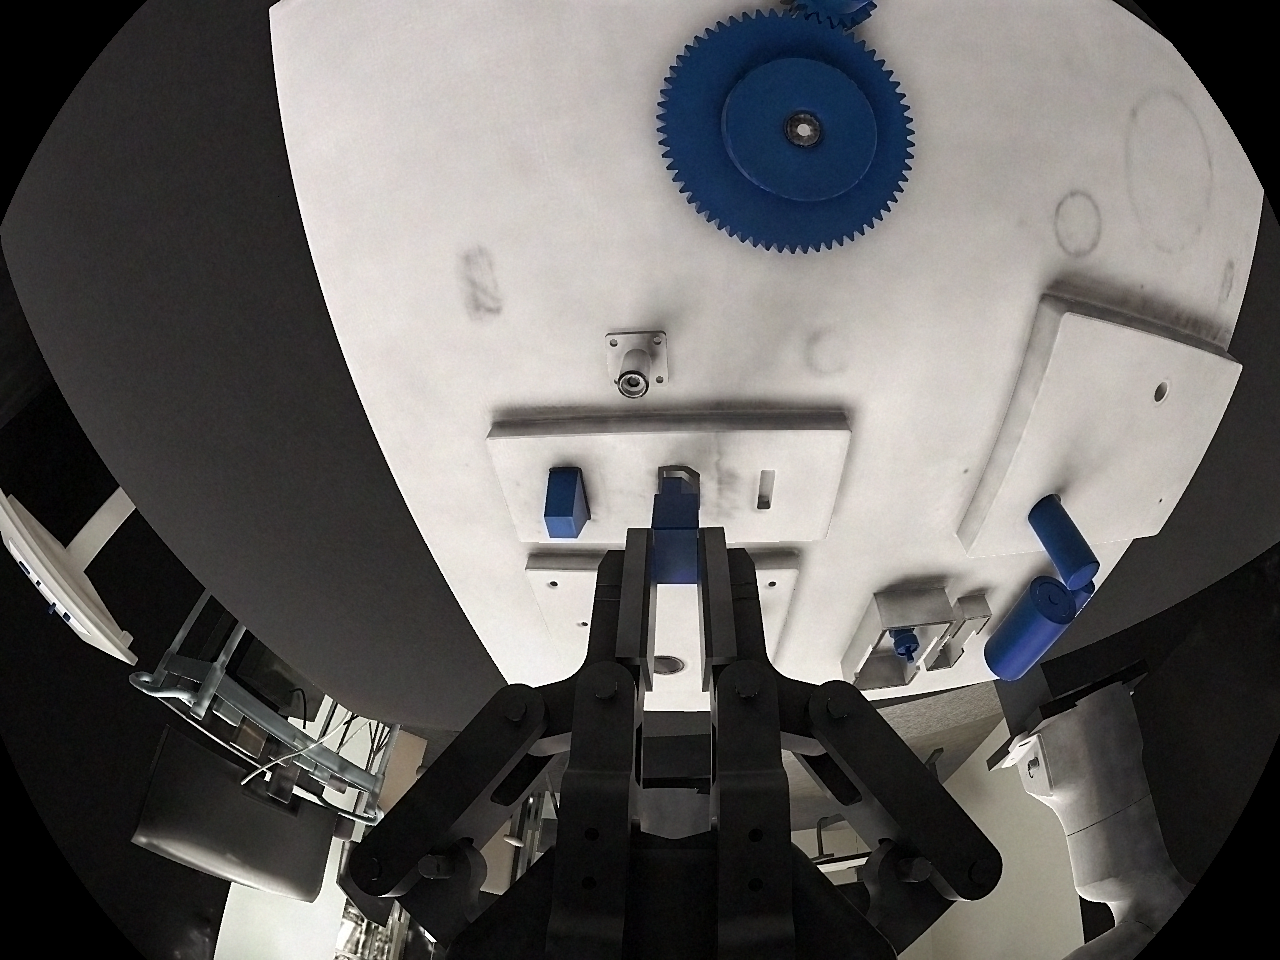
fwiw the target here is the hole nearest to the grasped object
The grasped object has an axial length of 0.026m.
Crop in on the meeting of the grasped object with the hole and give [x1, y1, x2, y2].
[610, 440, 800, 630]
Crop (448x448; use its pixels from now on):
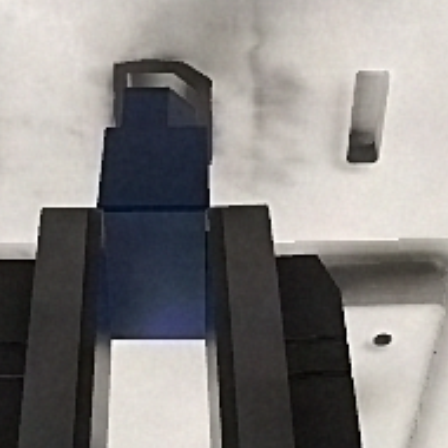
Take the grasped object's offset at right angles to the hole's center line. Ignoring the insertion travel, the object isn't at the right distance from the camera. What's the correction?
Move it farther from the camera.
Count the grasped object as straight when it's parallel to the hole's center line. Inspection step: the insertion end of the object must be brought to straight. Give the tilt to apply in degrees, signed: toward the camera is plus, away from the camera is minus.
5°
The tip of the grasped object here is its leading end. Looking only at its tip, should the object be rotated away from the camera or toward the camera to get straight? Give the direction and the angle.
Toward the camera, 5°
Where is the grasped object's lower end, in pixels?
(161, 142)
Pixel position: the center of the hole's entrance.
(163, 124)
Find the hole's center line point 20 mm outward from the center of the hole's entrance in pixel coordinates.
(162, 227)
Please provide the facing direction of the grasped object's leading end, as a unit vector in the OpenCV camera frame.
[0.09, -0.56, 0.82]
